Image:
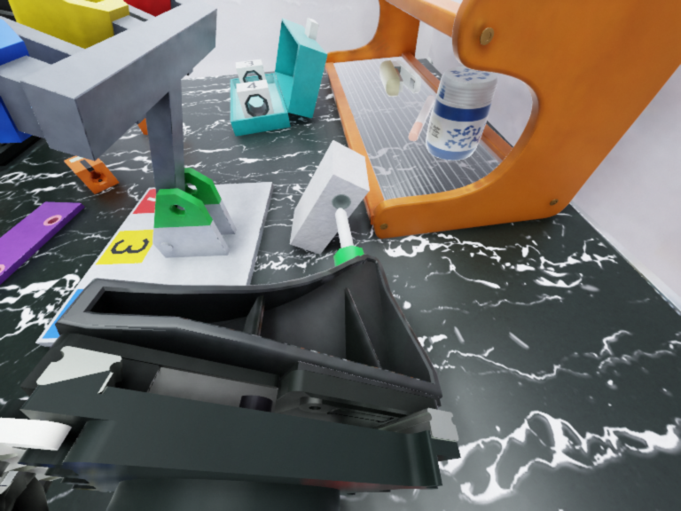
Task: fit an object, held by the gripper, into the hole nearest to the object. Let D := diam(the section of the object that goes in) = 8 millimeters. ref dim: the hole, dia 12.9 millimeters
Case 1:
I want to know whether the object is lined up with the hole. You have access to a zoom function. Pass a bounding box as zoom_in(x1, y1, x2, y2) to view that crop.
zoom_in(290, 160, 390, 260)
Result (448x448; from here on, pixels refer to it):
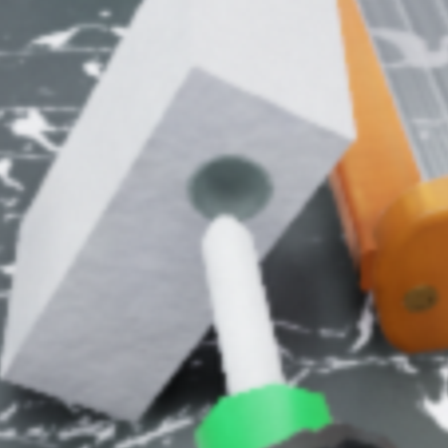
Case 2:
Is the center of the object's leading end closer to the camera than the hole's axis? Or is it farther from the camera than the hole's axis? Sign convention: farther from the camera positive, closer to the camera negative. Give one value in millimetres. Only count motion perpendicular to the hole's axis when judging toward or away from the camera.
-4
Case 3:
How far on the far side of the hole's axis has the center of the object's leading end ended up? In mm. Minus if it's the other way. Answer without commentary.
-4
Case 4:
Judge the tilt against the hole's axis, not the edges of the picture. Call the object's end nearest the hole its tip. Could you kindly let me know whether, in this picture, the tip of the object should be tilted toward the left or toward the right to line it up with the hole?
The tip should be tilted toward the right.
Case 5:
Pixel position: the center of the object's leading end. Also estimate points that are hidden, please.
(223, 226)
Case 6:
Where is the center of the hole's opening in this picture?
(229, 189)
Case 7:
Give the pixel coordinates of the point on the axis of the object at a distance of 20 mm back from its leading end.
(241, 313)
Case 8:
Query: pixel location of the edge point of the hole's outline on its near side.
(229, 159)
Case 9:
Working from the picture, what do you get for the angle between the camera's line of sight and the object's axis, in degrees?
41.1
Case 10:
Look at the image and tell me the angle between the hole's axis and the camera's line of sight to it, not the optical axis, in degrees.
39.2
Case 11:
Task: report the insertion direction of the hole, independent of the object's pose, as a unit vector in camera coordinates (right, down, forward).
[-0.02, -0.77, 0.64]
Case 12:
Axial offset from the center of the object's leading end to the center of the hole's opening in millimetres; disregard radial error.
14 mm
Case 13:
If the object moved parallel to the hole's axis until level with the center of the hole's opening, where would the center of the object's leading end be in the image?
(222, 170)
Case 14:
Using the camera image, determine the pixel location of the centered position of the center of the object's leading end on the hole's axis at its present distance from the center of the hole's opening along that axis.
(231, 245)
